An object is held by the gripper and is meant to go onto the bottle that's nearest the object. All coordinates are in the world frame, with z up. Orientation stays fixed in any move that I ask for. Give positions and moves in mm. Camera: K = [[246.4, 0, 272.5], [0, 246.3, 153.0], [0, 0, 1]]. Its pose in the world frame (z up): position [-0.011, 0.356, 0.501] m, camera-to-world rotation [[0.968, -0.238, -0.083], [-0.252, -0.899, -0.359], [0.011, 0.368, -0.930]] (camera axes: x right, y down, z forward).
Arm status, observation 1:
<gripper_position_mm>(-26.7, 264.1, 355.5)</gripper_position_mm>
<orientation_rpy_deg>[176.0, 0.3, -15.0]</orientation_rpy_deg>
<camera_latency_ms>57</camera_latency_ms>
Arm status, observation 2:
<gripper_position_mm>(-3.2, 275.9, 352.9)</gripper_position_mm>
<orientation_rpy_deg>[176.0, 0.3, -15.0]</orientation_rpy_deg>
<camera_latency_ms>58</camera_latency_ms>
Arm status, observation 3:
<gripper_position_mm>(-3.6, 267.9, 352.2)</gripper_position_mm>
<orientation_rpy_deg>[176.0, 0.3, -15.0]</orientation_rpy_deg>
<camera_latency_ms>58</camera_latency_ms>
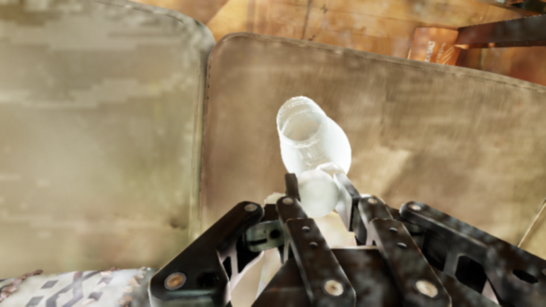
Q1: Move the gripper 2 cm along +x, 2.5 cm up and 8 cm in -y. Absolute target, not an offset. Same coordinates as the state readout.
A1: (16.4, 187.9, 377.2)
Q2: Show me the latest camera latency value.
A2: 58 ms
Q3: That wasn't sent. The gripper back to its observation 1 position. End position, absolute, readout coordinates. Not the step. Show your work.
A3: Now at (-3.6, 267.9, 352.2)
Move by (-23.1, -3.8, 3.3)
x: -3.6 - 23.1 = -26.7
y: 267.9 - 3.8 = 264.1
z: 352.2 + 3.3 = 355.5
Answer: (-26.7, 264.1, 355.5)
